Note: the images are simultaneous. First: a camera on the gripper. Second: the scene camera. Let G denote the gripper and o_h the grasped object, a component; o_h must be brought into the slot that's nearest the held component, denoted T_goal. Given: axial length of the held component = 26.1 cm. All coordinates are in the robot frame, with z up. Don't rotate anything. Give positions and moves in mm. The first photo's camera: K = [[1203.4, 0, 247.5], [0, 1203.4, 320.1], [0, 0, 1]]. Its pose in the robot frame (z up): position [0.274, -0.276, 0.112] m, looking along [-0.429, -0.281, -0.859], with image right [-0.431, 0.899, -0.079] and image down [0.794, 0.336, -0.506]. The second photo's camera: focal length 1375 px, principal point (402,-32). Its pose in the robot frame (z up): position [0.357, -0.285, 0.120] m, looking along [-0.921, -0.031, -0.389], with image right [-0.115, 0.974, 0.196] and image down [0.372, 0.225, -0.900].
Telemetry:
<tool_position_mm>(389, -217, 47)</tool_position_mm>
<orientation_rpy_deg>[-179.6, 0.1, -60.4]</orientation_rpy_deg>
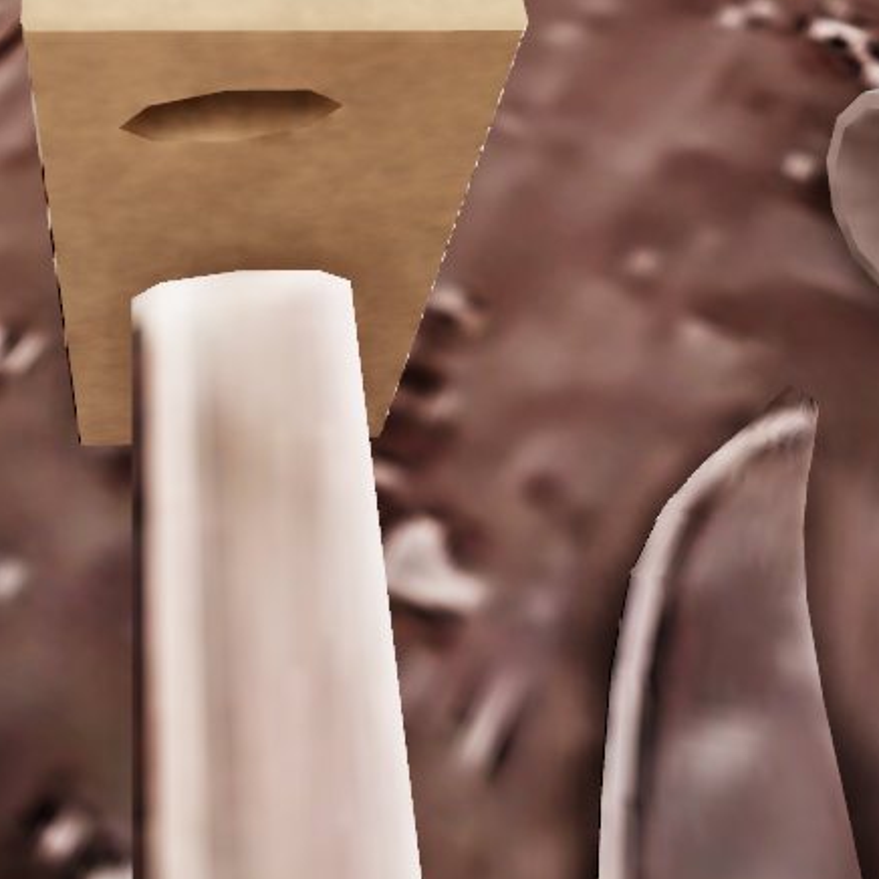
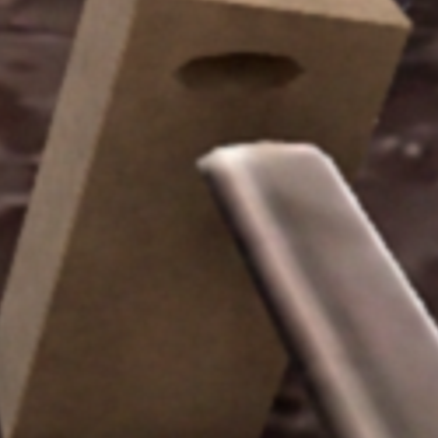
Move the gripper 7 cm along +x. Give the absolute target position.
(459, -217, 47)
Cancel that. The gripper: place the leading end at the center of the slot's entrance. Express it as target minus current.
(-10, -5, 3)
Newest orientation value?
[-179.6, 0.1, -60.4]
